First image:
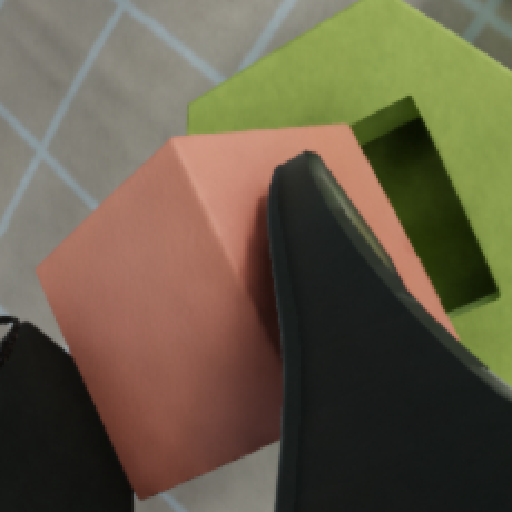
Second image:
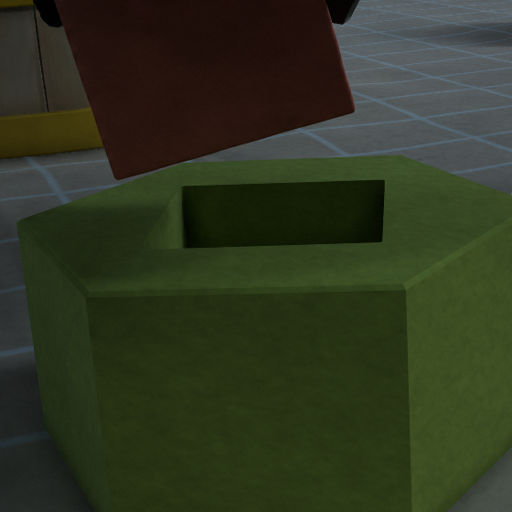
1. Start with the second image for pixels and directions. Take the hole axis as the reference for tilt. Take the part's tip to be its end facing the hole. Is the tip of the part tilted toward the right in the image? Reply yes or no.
yes
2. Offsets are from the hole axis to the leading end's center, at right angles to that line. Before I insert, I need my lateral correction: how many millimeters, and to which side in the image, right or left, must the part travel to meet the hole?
3.9 mm, right
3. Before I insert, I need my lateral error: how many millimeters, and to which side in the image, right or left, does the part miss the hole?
3.9 mm, left
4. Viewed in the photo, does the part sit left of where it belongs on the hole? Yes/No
Yes
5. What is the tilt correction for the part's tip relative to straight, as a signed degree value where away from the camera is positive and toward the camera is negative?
+3°
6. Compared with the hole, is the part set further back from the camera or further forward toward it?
Further forward
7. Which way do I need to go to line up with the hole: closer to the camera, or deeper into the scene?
Deeper into the scene.
